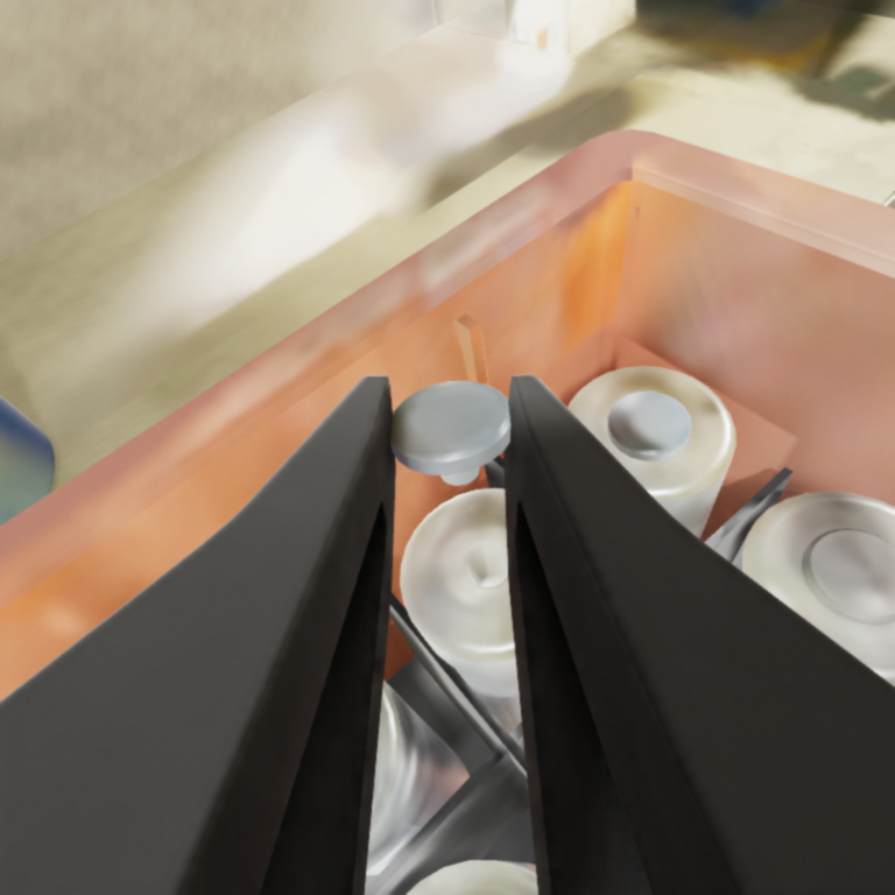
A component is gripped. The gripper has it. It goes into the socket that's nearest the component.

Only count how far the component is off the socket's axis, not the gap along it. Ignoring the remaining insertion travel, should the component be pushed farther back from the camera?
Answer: Yes.

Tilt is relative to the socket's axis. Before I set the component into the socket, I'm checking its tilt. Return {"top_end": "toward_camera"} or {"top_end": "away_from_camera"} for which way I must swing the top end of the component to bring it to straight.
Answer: {"top_end": "toward_camera"}
